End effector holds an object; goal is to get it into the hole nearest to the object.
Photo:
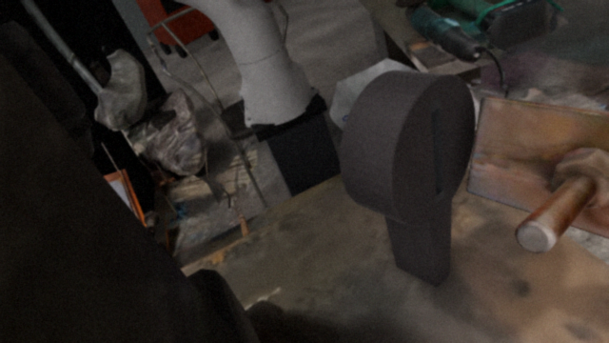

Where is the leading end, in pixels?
(475, 145)
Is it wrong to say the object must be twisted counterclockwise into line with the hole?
No
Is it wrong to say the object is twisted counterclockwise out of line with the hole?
Yes
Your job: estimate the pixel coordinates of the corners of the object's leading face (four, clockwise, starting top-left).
(480, 97), (485, 94), (470, 188), (465, 192)
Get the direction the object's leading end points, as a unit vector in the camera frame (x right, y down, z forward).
[-0.67, -0.28, 0.69]
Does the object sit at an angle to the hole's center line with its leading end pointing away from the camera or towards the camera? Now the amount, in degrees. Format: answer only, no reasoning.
Towards, 1 degree
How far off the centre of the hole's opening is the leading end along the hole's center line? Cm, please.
1.71 cm
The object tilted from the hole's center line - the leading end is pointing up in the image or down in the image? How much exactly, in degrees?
Up, 1 degree
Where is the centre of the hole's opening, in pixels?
(438, 154)
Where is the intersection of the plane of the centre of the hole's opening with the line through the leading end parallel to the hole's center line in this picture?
(443, 139)
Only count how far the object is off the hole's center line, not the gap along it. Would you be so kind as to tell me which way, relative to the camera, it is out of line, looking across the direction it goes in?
Away from the camera
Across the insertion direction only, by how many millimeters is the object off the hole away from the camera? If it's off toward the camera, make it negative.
+1.9 mm
